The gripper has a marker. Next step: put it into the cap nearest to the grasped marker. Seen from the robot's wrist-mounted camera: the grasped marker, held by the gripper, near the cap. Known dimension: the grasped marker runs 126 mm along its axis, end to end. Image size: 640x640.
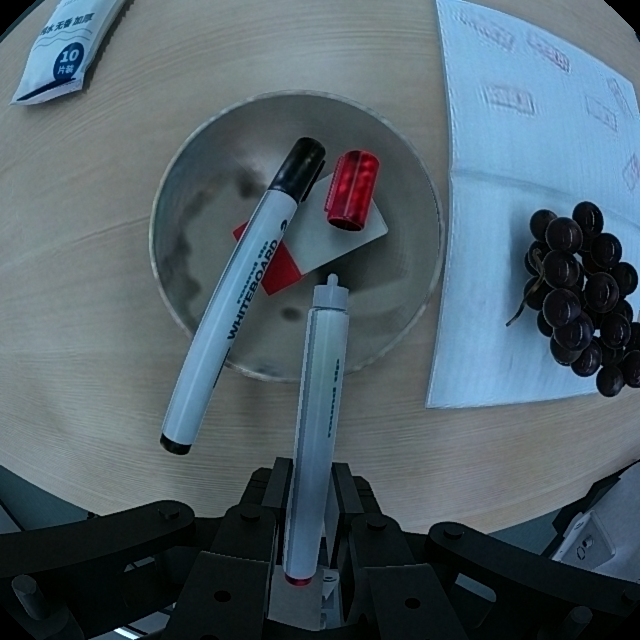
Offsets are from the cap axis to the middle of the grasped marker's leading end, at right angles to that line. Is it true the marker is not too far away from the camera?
Yes

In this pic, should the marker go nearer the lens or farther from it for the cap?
Farther

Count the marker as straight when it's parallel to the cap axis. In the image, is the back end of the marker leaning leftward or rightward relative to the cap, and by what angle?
Rightward, 8°

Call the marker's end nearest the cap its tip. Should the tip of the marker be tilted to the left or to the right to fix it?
The tip should be tilted to the right.

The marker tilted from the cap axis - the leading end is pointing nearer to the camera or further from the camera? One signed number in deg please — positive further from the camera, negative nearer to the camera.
6

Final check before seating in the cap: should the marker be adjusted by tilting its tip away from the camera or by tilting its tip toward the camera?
It should be adjusted by tilting its tip 6° toward the camera.

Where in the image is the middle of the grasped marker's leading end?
(333, 273)

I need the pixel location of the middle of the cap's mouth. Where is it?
(344, 225)

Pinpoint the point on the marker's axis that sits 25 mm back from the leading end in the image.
(325, 348)

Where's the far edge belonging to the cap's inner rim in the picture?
(343, 229)

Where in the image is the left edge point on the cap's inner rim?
(328, 221)

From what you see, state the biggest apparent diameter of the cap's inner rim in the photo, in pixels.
33

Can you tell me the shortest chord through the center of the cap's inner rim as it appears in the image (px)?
9

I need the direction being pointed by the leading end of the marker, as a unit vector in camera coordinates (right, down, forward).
[0.11, -0.99, 0.05]

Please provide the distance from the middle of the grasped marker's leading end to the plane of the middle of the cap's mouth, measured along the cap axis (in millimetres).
20.5

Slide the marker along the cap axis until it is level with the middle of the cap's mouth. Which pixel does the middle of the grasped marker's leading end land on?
(347, 217)

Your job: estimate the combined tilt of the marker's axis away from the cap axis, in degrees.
10
